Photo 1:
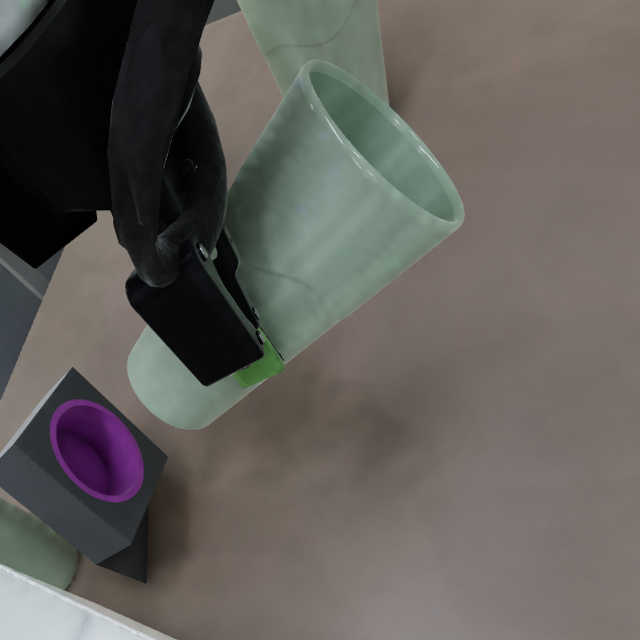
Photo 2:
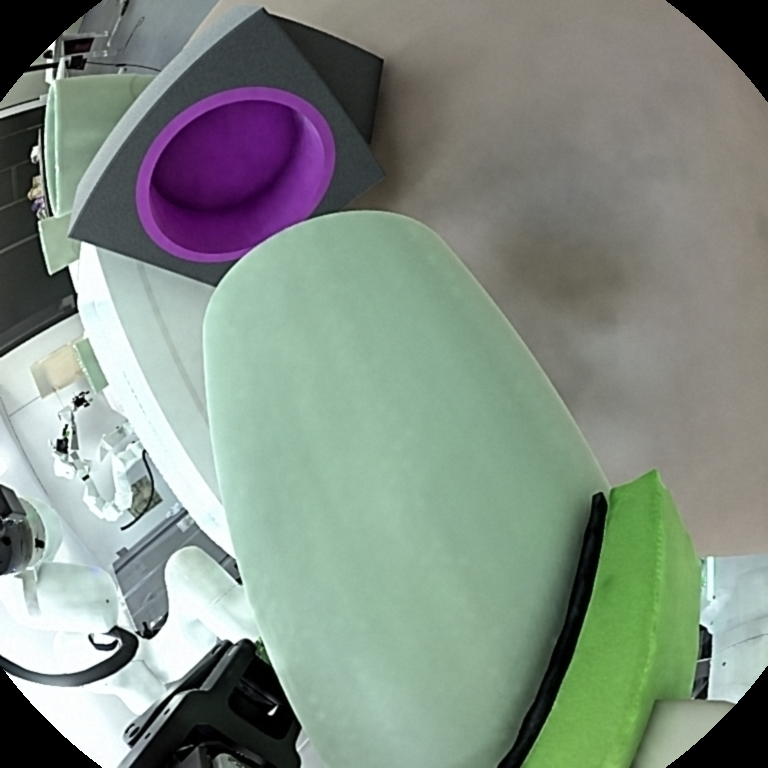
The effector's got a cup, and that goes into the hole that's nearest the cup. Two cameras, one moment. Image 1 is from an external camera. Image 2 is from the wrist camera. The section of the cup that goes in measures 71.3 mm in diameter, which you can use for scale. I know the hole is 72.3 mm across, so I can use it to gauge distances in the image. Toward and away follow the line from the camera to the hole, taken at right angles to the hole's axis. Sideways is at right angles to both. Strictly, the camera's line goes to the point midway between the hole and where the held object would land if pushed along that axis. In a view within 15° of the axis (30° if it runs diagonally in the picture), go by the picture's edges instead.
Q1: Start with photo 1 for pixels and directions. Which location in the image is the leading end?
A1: [172, 386]

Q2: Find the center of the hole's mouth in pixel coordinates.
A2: [99, 449]

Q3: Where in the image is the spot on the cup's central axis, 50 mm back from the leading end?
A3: [221, 331]

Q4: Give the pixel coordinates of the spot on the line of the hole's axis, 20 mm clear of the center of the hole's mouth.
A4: [116, 435]

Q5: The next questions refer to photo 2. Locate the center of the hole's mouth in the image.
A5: [240, 185]

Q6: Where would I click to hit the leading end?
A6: [332, 313]

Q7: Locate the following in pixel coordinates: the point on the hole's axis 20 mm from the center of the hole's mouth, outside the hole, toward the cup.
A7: [253, 211]

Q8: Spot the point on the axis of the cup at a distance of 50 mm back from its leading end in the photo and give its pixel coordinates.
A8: [410, 502]

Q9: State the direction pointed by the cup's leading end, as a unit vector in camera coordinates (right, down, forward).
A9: [-0.38, -0.86, 0.34]

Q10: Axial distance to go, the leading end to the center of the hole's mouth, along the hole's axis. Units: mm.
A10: 74.7 mm

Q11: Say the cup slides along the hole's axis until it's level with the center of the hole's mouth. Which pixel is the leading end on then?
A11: [250, 172]

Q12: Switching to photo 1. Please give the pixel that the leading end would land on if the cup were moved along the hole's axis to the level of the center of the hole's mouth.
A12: [101, 443]

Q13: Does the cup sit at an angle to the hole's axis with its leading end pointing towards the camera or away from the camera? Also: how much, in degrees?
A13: Away, 7°

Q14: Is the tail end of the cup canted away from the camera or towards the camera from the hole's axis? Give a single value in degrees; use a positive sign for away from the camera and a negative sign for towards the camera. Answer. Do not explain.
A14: -7

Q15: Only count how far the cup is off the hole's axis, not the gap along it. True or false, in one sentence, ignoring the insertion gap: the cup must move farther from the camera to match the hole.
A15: False, it must not move farther from the camera.

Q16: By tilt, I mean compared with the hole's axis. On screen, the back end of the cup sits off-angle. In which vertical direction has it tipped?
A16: Up

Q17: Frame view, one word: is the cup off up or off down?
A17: up

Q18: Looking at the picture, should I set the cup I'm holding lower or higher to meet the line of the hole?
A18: lower

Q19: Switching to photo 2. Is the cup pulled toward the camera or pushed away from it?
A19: pulled

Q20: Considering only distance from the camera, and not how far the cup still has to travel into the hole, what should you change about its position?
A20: Move it farther from the camera
